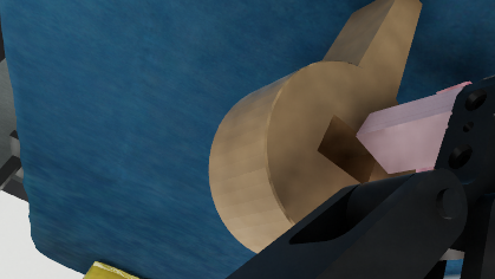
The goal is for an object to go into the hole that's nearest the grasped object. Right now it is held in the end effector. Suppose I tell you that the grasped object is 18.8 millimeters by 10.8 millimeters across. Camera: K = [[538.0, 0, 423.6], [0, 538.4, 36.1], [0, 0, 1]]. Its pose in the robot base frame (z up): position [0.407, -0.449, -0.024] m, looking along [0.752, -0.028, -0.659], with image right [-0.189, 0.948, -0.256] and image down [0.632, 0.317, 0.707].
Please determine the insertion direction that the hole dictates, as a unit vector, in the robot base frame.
[0.80, -0.60, 0.00]
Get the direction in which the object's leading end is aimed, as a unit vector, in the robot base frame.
[0.78, -0.62, -0.03]
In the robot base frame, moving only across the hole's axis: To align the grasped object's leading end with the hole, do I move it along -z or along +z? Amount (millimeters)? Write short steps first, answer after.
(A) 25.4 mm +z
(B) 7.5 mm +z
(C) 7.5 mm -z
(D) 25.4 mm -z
Move down in the image ≈ -0.5 mm, along [0.42, 0.57, 0.71]
Move farther from the camera ≈ -11.0 mm, along [0.42, 0.57, -0.71]
z: -0.5 × 0.71 + -11.0 × -0.71 = 7.5 mm
Answer: B
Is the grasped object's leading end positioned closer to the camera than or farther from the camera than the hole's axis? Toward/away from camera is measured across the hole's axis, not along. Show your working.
Leading end at [379, 143], hole at [350, 150]
Gap along the axis ≈ 2.8 mm
Pushed straight in, it lands at [373, 145]
Its miss has a component of 24.4 px farther from the camera
Scale that way ≈ 2.22 px/mm
Offset = 24.4 / 2.22 = 11.0 mm
Answer: Farther
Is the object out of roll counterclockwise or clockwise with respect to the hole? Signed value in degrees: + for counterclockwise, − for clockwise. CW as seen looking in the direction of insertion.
-10
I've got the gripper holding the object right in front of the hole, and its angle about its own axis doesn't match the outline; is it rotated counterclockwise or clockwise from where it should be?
It's rotated 10° clockwise from where it should be.
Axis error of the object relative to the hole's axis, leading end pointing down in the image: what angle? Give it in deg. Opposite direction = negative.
-2
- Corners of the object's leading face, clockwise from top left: [370, 113], [401, 150], [388, 174], [355, 135]
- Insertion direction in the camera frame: [-0.72, 0.32, 0.62]
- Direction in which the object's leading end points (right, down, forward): [-0.73, 0.28, 0.62]
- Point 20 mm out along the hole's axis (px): [390, 138]
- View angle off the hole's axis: 40°
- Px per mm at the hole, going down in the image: 3.0
